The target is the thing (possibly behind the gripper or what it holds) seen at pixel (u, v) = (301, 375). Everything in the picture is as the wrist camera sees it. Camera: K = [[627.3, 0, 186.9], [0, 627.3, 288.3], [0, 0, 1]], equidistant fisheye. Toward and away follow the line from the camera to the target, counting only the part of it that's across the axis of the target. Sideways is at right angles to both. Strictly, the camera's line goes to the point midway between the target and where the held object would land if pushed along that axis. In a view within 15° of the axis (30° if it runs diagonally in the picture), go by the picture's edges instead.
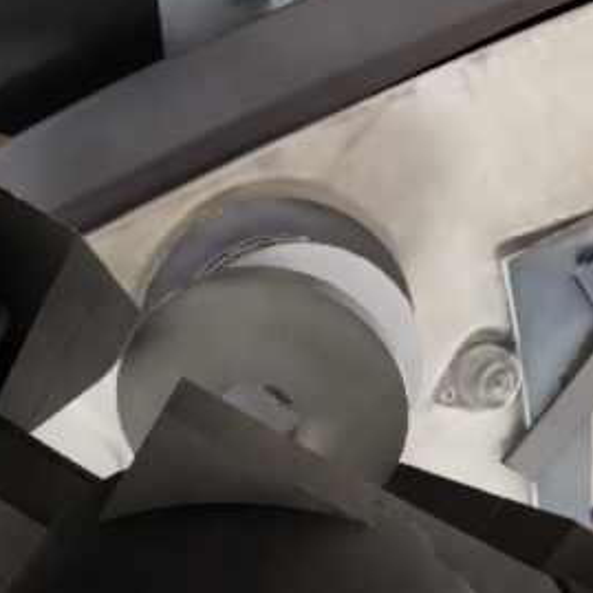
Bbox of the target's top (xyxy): [168, 243, 423, 493]
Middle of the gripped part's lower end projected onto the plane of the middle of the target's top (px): x=255, y=385
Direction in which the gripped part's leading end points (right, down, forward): [0.27, -0.33, 0.90]
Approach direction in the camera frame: [-0.01, -0.14, 0.99]
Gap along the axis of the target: 0.016 m
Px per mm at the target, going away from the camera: 3.3

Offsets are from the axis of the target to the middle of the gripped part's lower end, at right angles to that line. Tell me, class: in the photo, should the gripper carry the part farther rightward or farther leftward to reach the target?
It should carry it farther rightward.

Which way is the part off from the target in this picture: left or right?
left
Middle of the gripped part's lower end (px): x=262, y=403
